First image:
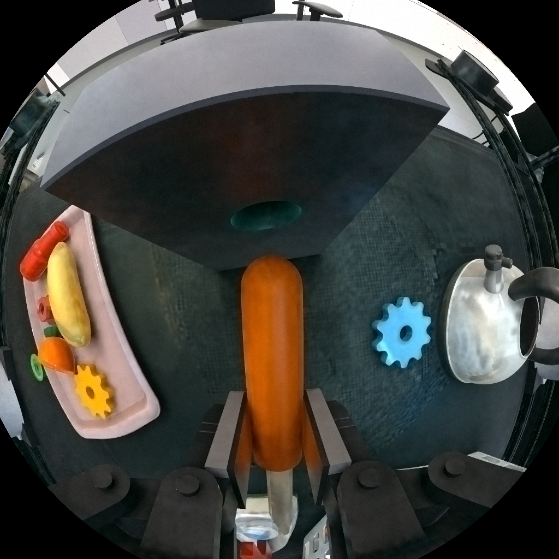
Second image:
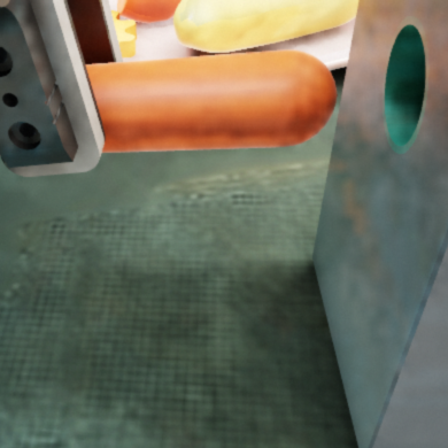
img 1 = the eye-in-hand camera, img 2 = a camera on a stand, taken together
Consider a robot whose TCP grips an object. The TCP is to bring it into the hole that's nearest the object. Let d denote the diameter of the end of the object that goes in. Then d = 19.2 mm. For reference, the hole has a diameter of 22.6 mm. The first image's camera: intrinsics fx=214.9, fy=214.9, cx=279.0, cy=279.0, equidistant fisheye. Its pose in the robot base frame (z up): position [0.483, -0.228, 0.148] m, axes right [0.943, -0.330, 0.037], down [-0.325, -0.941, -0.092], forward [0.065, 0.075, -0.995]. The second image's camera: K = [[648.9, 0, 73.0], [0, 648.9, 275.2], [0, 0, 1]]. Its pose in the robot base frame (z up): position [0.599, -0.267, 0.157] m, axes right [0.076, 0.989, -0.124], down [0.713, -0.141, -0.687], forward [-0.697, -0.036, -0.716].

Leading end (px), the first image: (270, 255)
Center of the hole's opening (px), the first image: (266, 217)
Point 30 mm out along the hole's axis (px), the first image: (282, 313)
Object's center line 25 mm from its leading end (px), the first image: (272, 335)
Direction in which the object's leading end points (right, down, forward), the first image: [-0.02, -1.00, 0.01]
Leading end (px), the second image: (337, 96)
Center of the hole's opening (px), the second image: (403, 86)
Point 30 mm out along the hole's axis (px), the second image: (243, 96)
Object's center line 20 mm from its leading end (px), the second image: (233, 101)
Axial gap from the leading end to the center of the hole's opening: 11.9 mm
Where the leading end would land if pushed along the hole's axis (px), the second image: (400, 92)
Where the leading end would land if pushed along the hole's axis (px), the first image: (265, 219)
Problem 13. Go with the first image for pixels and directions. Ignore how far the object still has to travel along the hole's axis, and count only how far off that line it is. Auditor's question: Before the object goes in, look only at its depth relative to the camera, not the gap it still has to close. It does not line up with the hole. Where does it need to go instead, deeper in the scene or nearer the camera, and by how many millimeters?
Nearer the camera, 1.6 mm
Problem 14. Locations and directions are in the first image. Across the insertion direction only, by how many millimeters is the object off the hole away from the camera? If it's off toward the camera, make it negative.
+1.6 mm
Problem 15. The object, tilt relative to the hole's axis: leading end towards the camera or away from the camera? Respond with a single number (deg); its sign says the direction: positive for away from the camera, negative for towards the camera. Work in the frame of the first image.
-4
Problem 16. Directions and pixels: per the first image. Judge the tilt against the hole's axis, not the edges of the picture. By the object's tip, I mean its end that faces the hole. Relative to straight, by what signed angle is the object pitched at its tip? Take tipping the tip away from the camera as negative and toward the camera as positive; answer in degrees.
+4°
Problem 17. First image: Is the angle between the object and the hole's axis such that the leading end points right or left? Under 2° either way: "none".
Right
